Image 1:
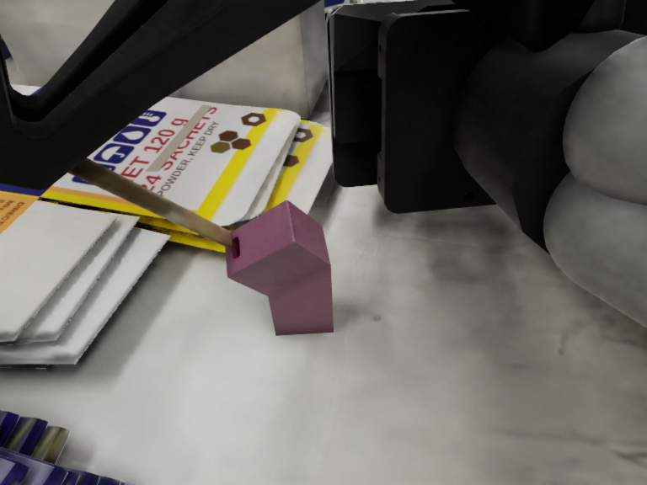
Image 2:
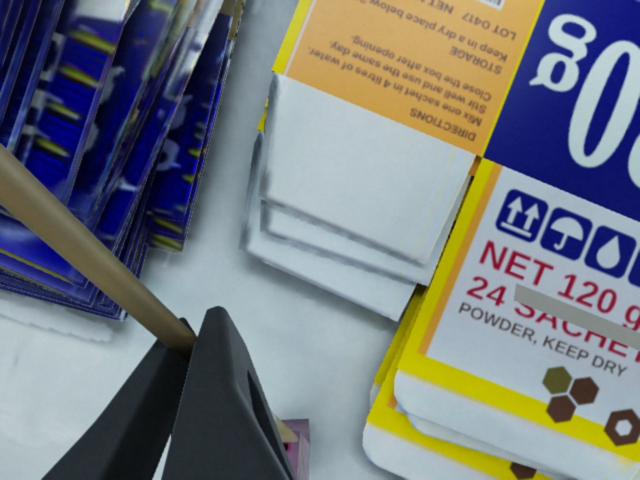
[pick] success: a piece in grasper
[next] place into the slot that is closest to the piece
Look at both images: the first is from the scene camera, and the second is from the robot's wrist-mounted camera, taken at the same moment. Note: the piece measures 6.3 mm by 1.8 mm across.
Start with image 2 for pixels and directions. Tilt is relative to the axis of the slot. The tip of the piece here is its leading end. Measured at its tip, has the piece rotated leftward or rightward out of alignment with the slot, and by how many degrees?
Rightward, 3°

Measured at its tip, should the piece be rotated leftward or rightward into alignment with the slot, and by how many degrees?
Leftward, 3°

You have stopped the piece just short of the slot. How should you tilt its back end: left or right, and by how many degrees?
Right, 3°

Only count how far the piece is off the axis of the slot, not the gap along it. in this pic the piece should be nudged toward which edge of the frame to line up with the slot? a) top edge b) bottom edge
b

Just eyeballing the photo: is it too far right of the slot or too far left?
It's too far right.

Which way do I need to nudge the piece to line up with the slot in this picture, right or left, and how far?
Left, 4 mm

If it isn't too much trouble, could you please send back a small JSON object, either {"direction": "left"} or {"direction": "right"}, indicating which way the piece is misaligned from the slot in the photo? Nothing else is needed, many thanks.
{"direction": "right"}

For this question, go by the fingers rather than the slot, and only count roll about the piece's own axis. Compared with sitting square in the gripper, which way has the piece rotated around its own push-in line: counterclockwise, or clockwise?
It has rotated clockwise, by 16 degrees.

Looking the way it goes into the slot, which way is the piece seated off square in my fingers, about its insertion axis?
Clockwise

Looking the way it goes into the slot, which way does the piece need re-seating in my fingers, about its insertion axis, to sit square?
Counterclockwise
